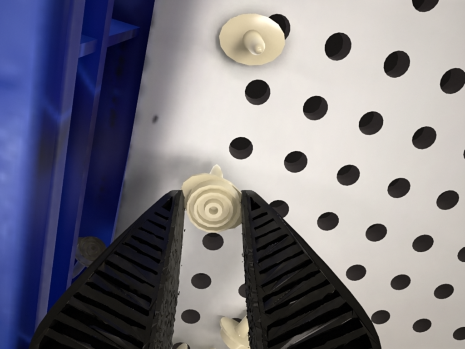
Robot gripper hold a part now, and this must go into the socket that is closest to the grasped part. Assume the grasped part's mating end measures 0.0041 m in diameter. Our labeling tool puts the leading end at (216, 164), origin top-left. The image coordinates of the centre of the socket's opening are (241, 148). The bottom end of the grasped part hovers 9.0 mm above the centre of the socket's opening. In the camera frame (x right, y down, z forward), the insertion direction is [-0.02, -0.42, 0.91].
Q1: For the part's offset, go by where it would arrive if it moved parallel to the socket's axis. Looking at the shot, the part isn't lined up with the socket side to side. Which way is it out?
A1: Left
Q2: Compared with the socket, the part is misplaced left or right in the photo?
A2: Left
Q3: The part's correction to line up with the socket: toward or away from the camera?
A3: Toward
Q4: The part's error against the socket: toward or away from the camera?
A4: Away
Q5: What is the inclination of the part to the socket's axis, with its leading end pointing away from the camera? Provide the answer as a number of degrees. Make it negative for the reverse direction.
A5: +1
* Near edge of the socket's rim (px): (240, 136)
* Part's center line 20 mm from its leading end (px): (215, 185)
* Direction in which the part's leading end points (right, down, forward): [-0.01, -0.40, 0.92]
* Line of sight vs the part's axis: 22°
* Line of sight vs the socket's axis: 21°
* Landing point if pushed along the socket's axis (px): (217, 156)
